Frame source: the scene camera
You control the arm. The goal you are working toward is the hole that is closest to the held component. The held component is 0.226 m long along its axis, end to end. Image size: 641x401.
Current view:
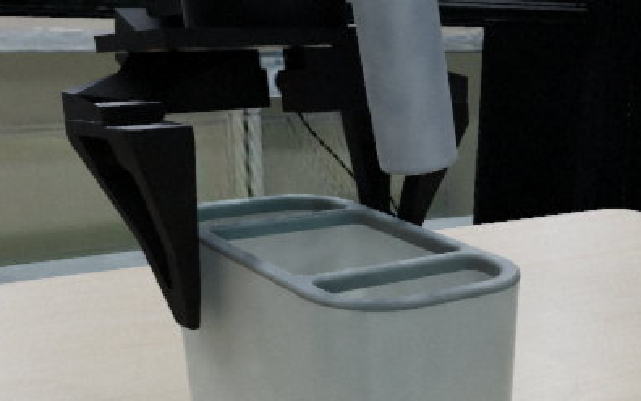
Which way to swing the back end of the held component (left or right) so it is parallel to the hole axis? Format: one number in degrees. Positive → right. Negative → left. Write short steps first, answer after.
Leading end at [419, 165]
30 mm back along its center line: [404, 65]
If it were straight, that would be at [420, 64]
The difference has a component of 15.8 px left
At about 3.39 px/mm, that's 15.8 / 3.39 = 4.7 mm
Its back end leans asin(4.7 / 30) = 9° that way, so its leading end points right
So: 9

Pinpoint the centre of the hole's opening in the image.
[420, 276]

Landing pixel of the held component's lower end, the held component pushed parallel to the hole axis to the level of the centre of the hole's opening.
[418, 276]
